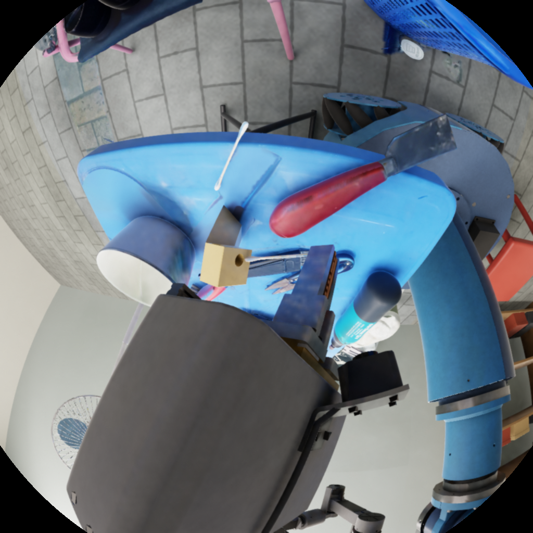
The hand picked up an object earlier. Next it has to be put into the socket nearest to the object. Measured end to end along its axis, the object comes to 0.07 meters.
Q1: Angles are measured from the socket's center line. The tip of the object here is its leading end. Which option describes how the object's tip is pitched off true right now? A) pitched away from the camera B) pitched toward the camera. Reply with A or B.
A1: A
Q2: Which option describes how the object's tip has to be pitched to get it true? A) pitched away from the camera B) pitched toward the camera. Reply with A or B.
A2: B
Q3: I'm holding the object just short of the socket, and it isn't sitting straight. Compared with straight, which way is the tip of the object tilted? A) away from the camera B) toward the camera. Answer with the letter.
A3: A
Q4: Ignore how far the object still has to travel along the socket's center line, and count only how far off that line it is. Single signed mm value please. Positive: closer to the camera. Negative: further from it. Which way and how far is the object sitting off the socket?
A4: -6.9
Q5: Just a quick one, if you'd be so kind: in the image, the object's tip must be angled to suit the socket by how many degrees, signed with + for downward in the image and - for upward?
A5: -15°
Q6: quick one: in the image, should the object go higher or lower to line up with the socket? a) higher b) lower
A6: b
